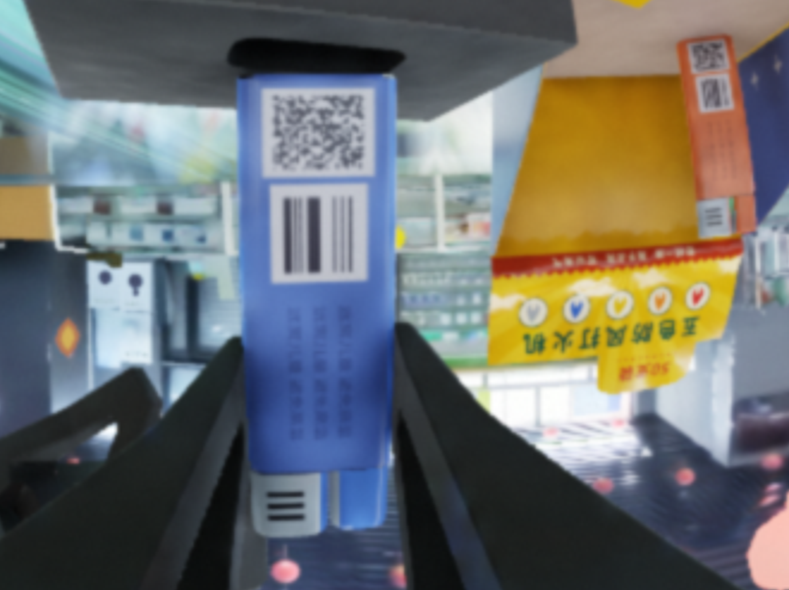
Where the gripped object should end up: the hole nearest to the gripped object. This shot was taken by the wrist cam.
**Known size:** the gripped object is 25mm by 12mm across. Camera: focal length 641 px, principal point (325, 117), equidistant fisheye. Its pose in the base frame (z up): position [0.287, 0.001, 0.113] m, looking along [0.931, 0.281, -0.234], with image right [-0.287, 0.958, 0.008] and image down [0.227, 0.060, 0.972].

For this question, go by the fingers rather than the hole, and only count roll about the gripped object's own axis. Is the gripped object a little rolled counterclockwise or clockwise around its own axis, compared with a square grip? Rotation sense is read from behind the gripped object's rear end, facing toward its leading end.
Clockwise
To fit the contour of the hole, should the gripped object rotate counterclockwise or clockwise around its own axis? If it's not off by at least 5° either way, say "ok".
Clockwise
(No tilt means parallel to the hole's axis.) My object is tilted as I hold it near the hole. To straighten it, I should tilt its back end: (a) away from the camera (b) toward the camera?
b
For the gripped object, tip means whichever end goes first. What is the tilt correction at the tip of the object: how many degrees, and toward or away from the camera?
15° away from the camera
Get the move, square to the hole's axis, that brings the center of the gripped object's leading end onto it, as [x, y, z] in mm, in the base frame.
[0.1, 0.1, 0.0]
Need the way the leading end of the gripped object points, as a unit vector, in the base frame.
[-0.25, -0.07, -0.97]
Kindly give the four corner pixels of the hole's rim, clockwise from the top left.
(236, 35), (415, 52), (380, 79), (222, 66)
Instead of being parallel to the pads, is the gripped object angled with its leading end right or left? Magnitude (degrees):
0°
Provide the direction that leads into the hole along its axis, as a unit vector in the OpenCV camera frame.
[-0.01, -0.97, 0.23]
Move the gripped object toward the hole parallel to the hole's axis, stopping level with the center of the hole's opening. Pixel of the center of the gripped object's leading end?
(315, 59)
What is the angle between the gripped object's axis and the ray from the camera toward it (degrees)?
88°
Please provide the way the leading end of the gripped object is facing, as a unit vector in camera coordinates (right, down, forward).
[-0.01, -1.00, -0.02]
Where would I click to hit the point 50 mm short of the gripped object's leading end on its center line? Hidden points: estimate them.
(317, 371)
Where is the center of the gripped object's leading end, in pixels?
(315, 75)
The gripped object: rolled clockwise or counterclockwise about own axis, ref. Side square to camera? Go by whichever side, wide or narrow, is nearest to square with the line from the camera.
Clockwise
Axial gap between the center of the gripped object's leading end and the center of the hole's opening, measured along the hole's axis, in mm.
2.8 mm
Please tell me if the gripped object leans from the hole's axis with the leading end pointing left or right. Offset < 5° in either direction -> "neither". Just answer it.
neither
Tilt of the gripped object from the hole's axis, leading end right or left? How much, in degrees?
0°
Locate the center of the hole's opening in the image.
(315, 59)
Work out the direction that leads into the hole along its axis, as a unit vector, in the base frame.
[0.00, 0.00, -1.00]
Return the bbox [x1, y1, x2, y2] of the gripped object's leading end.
[235, 74, 400, 77]
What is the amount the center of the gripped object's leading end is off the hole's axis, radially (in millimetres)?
0.1 mm
